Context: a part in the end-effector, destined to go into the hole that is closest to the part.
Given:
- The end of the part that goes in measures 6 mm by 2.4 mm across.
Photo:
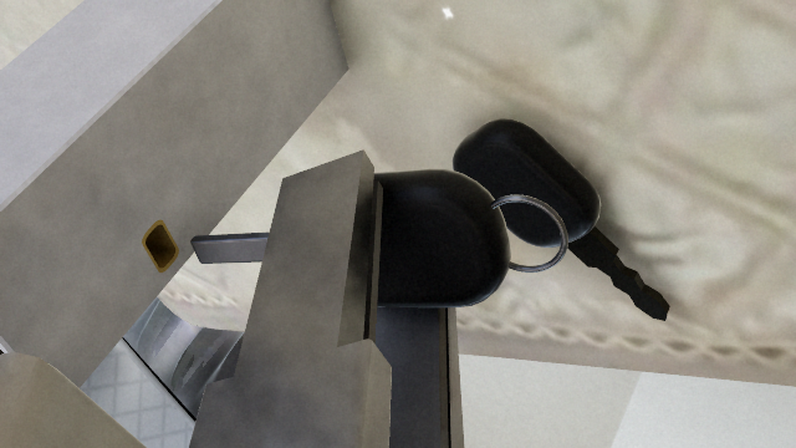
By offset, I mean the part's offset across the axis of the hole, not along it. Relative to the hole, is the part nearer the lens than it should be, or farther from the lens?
Farther
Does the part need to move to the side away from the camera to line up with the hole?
No
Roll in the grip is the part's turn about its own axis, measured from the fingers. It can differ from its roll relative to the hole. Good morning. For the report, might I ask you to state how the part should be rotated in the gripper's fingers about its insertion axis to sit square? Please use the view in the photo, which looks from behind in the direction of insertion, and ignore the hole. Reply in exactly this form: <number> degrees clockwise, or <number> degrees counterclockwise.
15 degrees counterclockwise
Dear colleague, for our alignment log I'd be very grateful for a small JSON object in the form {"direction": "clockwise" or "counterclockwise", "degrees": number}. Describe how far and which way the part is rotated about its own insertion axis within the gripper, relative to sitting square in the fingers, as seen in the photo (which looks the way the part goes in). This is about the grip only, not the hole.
{"direction": "clockwise", "degrees": 15}
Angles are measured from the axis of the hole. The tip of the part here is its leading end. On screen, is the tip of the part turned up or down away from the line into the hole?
down
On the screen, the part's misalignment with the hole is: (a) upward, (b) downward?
(a) upward
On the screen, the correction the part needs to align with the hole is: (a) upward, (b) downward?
(b) downward
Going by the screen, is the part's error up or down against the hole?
The error is up on the screen.
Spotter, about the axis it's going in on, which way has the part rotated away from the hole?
Clockwise
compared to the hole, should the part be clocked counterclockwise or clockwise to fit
counterclockwise
